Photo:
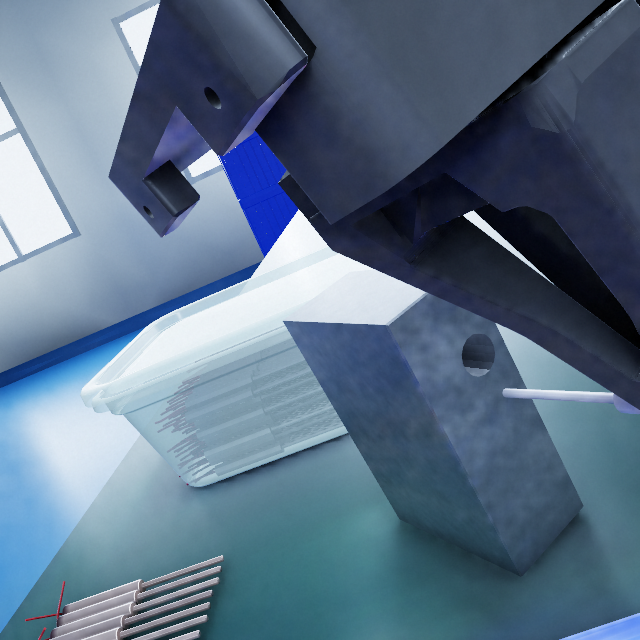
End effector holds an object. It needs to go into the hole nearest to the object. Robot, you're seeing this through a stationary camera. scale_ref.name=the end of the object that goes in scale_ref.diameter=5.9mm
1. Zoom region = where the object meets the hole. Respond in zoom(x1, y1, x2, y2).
zoom(440, 280, 620, 460)
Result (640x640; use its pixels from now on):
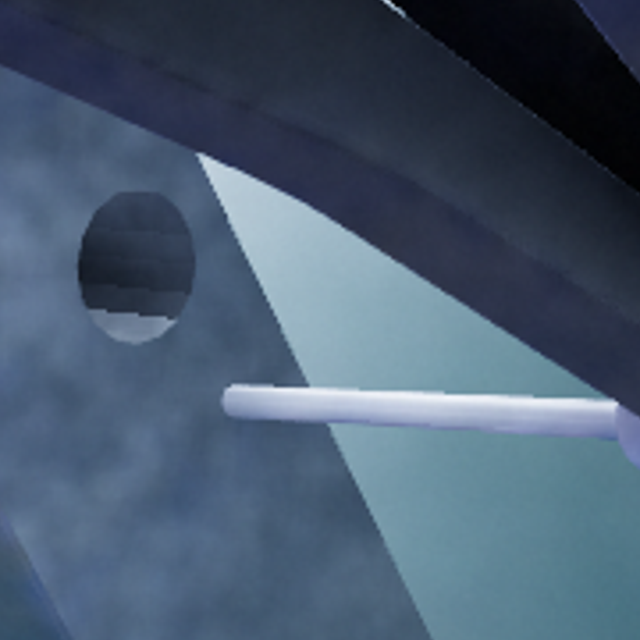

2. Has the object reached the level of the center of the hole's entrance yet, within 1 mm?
No

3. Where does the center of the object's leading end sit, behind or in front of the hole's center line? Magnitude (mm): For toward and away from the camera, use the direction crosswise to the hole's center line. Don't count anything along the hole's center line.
Behind, 2.6 mm

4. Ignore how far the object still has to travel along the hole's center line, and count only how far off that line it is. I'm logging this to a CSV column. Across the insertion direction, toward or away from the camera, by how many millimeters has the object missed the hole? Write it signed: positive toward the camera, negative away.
-2.6

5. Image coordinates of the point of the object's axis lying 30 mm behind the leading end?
[561, 420]

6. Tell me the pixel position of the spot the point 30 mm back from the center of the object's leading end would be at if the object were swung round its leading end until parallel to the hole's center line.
[581, 455]

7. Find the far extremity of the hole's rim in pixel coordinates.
[195, 273]

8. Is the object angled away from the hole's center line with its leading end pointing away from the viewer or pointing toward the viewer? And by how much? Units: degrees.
Away, 4 degrees

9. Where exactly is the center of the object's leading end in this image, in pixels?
[230, 401]

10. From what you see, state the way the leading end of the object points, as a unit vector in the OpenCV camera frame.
[-0.43, 0.06, 0.90]

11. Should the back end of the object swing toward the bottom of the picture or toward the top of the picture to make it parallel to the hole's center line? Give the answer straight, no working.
Down

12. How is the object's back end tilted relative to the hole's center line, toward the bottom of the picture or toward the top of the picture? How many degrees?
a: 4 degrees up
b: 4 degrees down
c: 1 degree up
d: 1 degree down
a

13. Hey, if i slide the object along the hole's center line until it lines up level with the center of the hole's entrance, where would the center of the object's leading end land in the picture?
[149, 388]

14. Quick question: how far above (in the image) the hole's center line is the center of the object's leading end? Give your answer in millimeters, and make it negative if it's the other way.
-9.2

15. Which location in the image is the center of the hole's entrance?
[137, 265]

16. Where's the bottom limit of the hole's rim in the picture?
[128, 343]
